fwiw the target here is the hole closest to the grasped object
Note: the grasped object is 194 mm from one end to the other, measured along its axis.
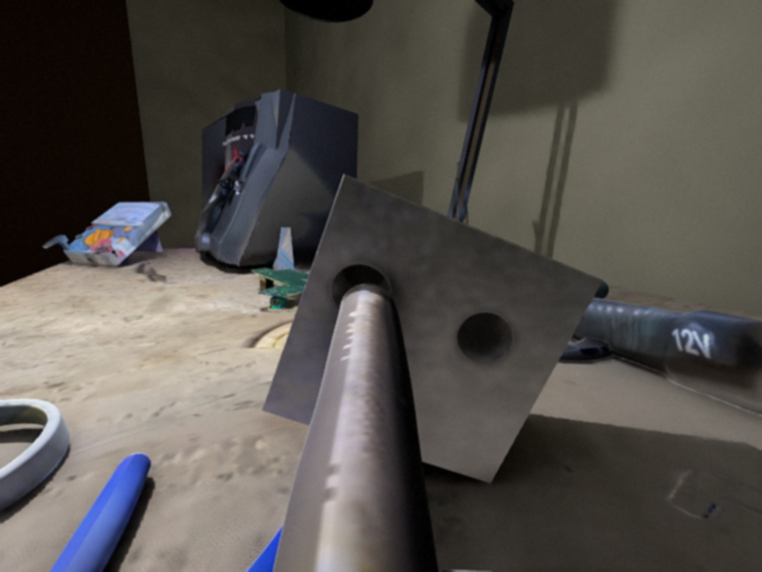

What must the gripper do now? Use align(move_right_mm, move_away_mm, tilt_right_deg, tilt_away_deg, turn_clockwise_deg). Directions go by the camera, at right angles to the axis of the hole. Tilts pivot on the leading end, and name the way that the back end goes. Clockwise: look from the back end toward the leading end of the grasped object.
align(-3.1, -5.1, -1, -4, 0)

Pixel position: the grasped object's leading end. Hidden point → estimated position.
[368, 308]

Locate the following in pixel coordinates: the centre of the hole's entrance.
[360, 292]

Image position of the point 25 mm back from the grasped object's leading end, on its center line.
[368, 343]

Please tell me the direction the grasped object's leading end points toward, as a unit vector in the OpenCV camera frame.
[-0.03, -0.29, 0.96]

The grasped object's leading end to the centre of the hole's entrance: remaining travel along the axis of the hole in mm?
Hard to tell from nearly end-on: probably 0 to 9 mm. A side view would settle it.

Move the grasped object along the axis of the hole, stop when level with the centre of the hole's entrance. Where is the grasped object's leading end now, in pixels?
[368, 307]
